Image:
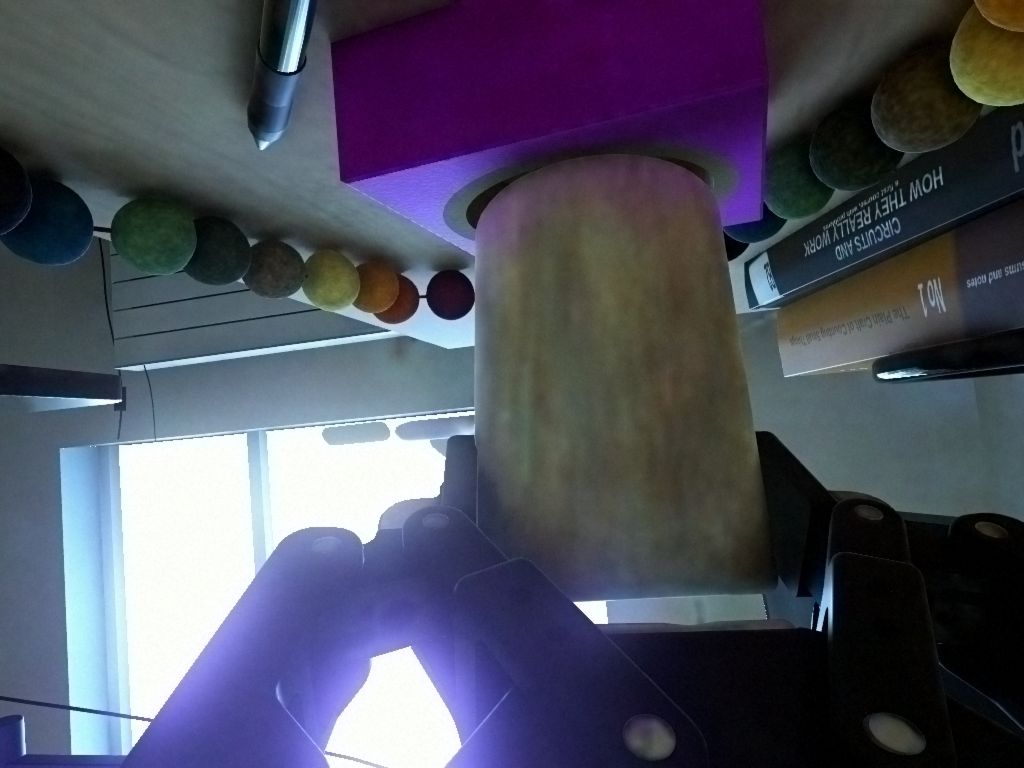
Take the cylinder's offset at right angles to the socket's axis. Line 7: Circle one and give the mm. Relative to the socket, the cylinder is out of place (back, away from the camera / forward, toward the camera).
Forward, toward the camera, 7.5 mm
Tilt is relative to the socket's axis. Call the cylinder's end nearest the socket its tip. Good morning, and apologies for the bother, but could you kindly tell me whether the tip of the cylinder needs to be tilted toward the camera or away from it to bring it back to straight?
Toward
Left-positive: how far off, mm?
-1.2 mm
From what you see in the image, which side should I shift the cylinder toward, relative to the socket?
The left
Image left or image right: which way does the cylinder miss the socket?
Image right
